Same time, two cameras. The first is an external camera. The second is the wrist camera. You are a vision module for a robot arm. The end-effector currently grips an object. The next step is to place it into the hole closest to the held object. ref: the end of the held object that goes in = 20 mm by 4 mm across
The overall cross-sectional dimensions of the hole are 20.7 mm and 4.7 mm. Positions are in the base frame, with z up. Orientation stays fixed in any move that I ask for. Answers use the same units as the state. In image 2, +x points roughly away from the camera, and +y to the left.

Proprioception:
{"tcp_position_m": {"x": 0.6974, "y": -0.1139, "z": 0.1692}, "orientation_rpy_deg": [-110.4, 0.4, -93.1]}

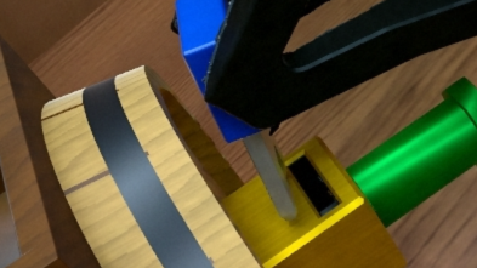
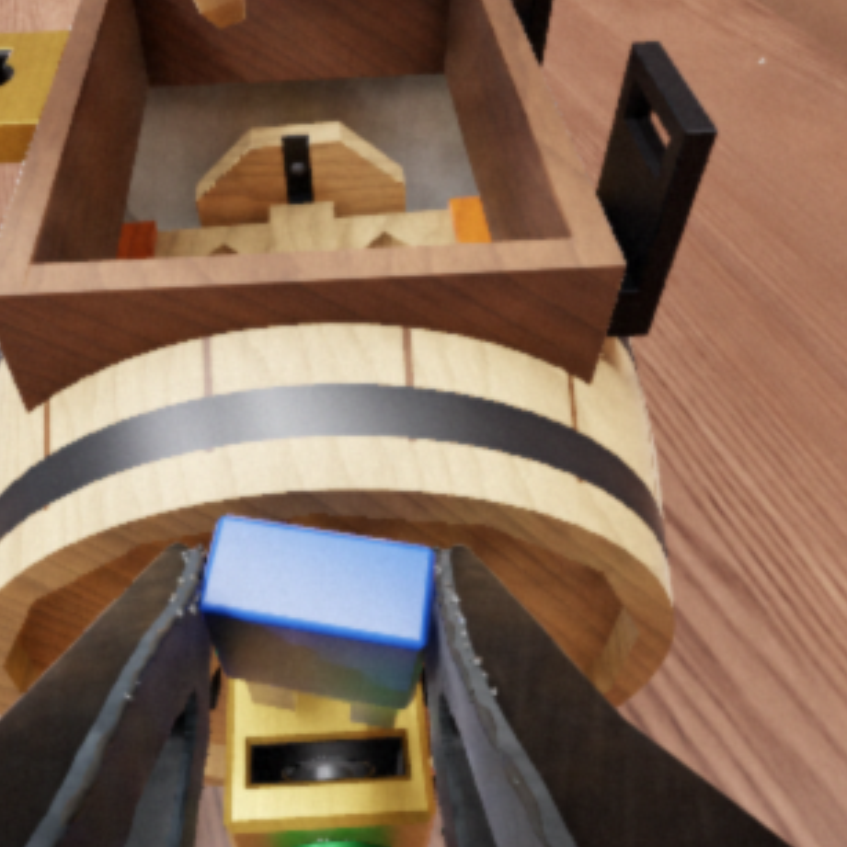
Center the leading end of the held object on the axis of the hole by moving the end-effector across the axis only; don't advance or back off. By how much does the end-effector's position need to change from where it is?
{"x": -0.0062, "y": 0.0001, "z": 0.0000}
